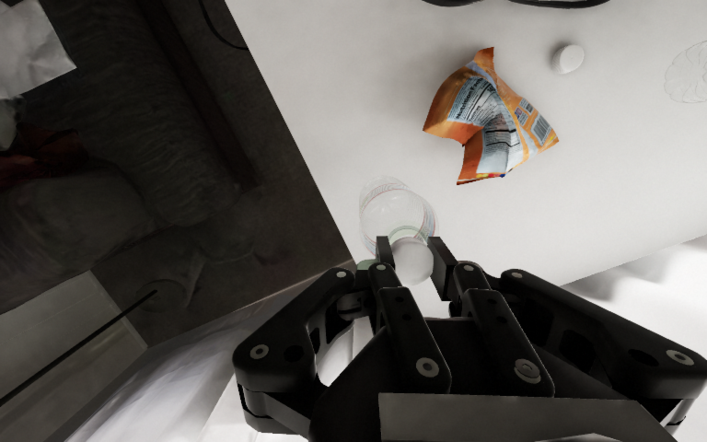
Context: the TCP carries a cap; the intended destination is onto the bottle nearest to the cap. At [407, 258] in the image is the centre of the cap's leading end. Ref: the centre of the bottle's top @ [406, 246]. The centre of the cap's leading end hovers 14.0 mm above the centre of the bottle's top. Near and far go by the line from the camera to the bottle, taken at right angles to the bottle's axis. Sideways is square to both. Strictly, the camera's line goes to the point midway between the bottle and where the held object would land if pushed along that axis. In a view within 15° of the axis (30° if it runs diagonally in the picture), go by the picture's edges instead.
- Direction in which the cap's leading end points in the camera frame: [0.01, -0.18, 0.98]
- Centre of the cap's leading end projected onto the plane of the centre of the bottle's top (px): [404, 249]
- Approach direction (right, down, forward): [0.03, -0.27, 0.96]
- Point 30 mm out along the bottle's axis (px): [415, 265]
